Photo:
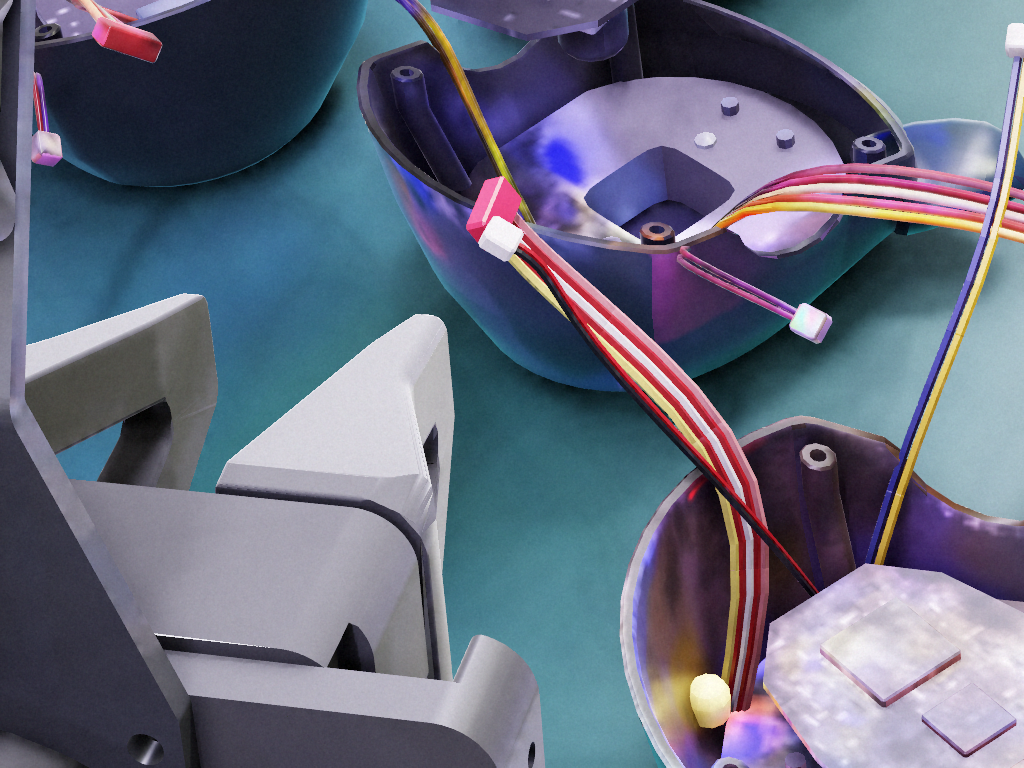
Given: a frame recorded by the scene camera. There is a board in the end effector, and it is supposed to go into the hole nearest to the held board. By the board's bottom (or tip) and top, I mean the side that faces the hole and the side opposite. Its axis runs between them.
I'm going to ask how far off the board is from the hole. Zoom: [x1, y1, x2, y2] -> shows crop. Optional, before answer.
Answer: [330, 0, 740, 410]
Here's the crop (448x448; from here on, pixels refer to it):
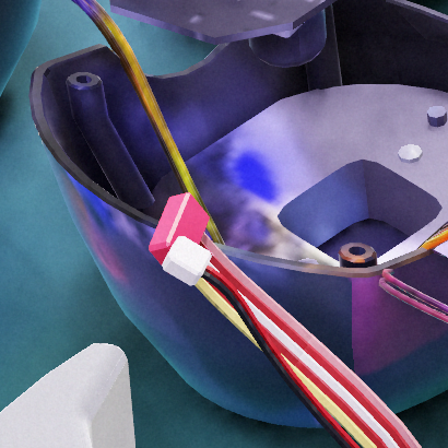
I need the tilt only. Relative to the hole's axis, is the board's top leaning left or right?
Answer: right
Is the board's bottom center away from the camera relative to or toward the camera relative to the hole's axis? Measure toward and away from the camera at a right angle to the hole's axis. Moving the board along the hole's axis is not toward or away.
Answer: away
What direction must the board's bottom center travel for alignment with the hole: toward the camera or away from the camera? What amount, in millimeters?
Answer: toward, 5.3 mm
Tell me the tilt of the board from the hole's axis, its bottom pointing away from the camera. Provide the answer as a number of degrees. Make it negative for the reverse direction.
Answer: -2.2
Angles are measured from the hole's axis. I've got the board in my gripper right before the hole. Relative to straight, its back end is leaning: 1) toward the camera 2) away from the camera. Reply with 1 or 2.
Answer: 2
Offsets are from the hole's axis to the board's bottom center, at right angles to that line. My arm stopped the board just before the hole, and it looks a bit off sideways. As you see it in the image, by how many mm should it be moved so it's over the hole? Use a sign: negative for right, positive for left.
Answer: -7.9 mm
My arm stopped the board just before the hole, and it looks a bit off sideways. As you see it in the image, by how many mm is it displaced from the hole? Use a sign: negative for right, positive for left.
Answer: +7.9 mm
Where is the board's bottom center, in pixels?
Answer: (288, 48)
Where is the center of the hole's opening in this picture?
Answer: (359, 212)
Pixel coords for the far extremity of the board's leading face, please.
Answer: (285, 26)
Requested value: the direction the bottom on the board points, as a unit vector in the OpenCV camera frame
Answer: [0.08, 0.76, 0.65]
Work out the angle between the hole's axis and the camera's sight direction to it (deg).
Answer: 50.1 degrees
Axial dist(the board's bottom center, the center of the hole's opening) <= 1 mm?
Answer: no
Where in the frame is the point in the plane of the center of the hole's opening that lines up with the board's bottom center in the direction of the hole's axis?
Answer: (307, 197)
